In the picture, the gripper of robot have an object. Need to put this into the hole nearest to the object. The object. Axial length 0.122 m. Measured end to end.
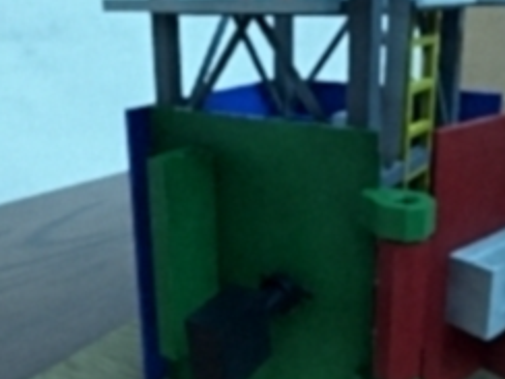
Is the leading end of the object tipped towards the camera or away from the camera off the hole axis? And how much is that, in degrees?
0.1 degrees away
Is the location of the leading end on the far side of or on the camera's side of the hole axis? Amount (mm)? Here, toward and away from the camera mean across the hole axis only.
3.0 mm to the far side
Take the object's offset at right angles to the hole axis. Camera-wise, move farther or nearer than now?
Nearer
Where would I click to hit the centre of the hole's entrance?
(403, 198)
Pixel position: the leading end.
(387, 169)
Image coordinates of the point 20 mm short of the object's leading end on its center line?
(392, 102)
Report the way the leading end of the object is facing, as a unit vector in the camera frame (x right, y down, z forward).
[-0.01, 0.96, 0.27]
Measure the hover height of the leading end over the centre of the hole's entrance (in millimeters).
7.8
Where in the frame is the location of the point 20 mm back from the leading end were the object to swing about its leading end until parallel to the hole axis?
(390, 102)
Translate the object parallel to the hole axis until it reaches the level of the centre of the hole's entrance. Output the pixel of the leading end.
(386, 194)
